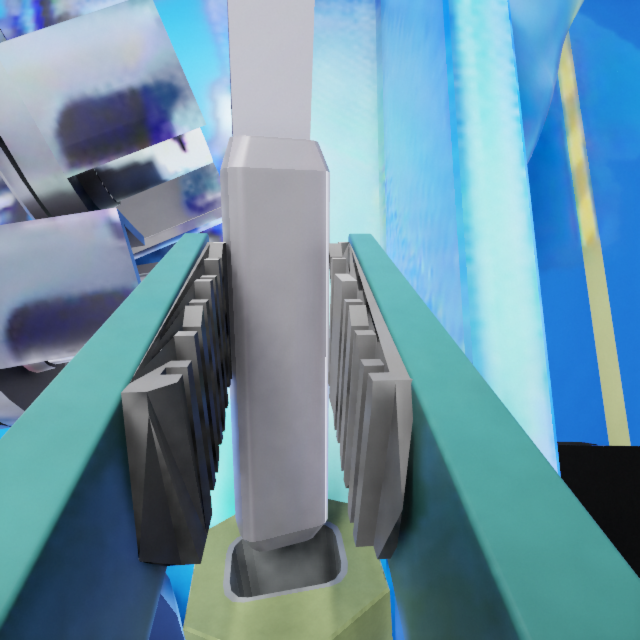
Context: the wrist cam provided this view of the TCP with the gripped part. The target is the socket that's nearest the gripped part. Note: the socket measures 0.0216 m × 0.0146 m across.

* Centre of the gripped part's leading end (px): x=281, y=532
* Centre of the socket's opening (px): x=285, y=557
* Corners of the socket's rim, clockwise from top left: x=233, y=538, x=332, y=521, x=344, y=579, x=228, y=601
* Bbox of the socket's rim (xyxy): [228, 521, 344, 601]
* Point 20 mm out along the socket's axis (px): x=272, y=474
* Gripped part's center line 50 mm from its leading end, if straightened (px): x=247, y=300
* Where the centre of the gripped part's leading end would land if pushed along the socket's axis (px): x=283, y=542
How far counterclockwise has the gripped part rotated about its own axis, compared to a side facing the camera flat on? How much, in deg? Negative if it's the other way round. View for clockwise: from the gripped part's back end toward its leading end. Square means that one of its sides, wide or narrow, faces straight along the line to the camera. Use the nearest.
15.0
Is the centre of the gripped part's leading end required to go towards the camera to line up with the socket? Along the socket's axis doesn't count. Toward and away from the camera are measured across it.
Yes
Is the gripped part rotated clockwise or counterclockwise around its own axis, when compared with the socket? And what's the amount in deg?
Counterclockwise, 13.5 deg
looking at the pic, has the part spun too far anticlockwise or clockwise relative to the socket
anticlockwise
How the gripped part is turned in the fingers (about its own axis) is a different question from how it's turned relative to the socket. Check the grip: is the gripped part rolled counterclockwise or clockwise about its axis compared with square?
Counterclockwise
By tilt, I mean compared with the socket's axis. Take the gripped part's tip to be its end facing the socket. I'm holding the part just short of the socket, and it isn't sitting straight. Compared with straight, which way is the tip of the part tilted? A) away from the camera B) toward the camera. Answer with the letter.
B
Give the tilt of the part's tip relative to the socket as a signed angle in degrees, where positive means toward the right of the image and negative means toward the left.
-6.4°
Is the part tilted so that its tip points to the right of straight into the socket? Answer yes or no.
no
